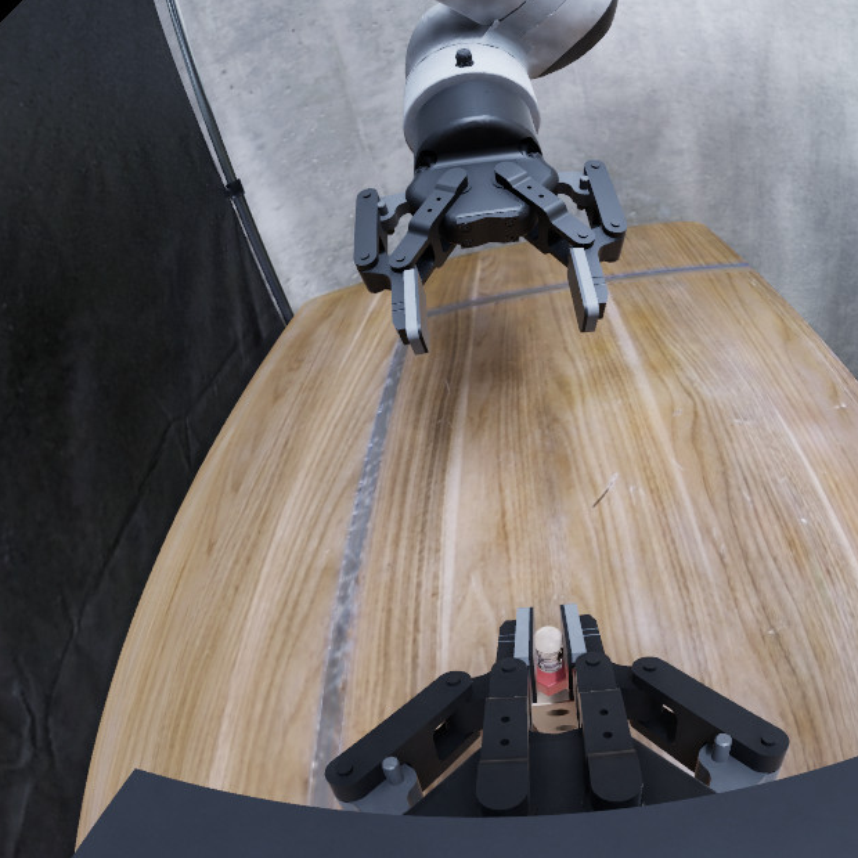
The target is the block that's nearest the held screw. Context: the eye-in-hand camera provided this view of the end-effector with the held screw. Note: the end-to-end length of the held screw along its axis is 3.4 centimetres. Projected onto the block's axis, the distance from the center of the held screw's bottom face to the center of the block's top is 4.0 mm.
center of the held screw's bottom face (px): (550,670)
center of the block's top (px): (551,673)
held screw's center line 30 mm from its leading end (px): (548,642)
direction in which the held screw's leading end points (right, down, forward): [0.08, 0.67, 0.74]
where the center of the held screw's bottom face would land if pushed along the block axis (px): (551,674)

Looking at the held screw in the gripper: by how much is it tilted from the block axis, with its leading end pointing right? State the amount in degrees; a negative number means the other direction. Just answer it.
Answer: -7

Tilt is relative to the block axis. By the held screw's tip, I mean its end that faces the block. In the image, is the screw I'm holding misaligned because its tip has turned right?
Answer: No

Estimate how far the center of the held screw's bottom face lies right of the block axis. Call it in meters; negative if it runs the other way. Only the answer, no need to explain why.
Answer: +0.0001
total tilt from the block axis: 7°
